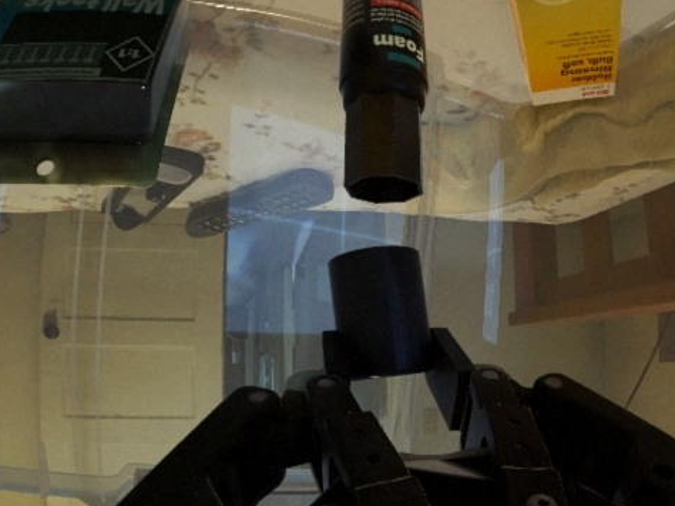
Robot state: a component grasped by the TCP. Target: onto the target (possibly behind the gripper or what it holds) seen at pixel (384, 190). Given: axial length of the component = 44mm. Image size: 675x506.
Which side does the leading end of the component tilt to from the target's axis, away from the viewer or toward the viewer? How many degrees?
away, 1°

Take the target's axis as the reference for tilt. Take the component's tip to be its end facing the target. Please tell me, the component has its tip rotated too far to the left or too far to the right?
Too far to the left.

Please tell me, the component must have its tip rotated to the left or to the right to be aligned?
To the right.

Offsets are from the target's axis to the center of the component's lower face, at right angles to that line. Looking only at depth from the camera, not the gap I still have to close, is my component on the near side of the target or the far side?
It's on the far side.

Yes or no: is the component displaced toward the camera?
No

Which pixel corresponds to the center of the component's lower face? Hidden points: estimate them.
(373, 259)

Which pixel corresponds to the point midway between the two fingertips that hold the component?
(383, 354)

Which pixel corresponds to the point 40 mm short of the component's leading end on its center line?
(387, 366)

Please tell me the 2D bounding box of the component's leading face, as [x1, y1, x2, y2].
[327, 245, 419, 270]

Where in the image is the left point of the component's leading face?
(327, 265)

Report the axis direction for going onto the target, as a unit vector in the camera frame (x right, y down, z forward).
[0.02, -1.00, 0.06]

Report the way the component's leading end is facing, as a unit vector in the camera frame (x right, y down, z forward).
[-0.12, -0.99, 0.08]

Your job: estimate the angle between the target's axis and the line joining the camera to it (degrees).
68°

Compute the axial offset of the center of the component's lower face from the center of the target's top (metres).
0.0221 m

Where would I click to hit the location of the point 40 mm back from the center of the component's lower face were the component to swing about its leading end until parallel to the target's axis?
(371, 366)

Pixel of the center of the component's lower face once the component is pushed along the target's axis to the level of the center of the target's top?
(373, 203)
